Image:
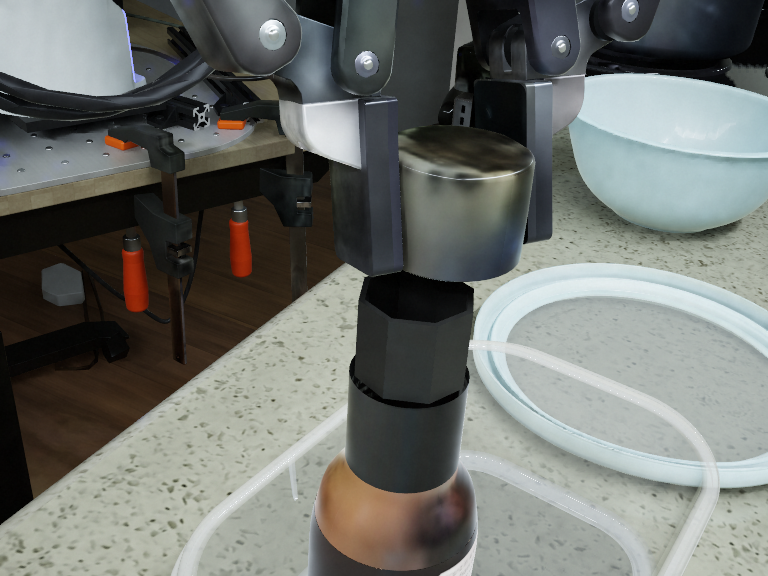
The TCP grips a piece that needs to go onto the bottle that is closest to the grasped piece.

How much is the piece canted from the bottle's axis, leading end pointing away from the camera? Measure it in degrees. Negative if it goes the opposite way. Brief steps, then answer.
Leading end at (448, 248)
20 mm back along its center line: (457, 169)
If it were straight, that would be at (457, 168)
The difference has a component of 0.2 px towards the camera
At about 1.65 px/mm, that's 0.2 / 1.65 = 0.1 mm
Its tail end leans asin(0.1 / 20) = 0° that way
Answer: 0
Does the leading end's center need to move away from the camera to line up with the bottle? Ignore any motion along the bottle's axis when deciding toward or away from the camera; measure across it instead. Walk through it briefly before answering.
Leading end at (448, 248), bottle at (417, 294)
Gap along the axis ≈ 9.4 mm
Pushed straight on, it lands at (444, 283)
Its miss has a component of 13.6 px away from the camera
Scale that way ≈ 2.09 px/mm
Offset = 13.6 / 2.09 = 6.5 mm
Answer: No
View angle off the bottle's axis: 60°
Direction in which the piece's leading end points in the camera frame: [-0.06, 0.86, 0.51]
